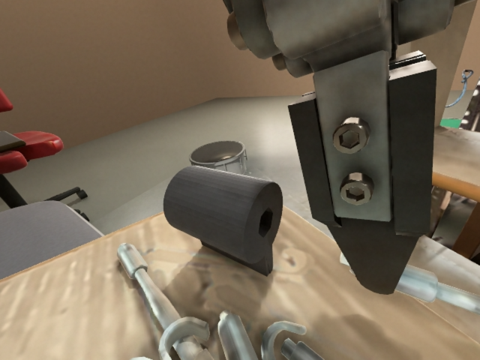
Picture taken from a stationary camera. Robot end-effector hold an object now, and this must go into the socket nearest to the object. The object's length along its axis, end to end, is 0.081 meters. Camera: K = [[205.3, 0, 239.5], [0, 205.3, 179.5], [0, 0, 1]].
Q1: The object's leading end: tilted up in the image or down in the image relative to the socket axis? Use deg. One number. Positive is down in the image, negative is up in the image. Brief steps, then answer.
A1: Leading end at (340, 256)
30 mm back along its center line: (467, 300)
If it were straight, that would be at (466, 300)
The difference has a component of 0.4 px up in the image
At about 4.05 px/mm, that's 0.4 / 4.05 = 0.1 mm
Its tail end leans asin(0.1 / 30) = 0° that way
=> 0
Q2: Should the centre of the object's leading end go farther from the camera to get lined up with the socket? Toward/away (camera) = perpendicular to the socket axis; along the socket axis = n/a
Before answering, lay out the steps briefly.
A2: Leading end at (340, 256), socket at (266, 222)
Gap along the axis ≈ 25.4 mm
Pushed straight in, it lands at (272, 231)
Its miss has a component of 8.6 px farther from the camera
Scale that way ≈ 0.97 px/mm
Offset = 8.6 / 0.97 = 8.9 mm
=> no
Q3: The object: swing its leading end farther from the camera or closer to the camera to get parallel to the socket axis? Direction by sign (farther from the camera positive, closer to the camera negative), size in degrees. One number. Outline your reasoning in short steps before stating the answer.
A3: Leading end at (340, 256)
30 mm back along its center line: (467, 300)
If it were straight, that would be at (466, 300)
The difference has a component of 1.3 px closer to the camera
At about 1.84 px/mm, that's 1.3 / 1.84 = 0.7 mm
Its tail end leans asin(0.7 / 30) = 1° that way, so its leading end points farther from the camera
=> -1
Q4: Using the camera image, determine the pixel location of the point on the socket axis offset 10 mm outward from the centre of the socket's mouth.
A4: (291, 231)
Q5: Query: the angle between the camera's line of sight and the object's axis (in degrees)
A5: 85
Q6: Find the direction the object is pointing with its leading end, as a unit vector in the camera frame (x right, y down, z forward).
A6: [-0.81, -0.17, 0.56]
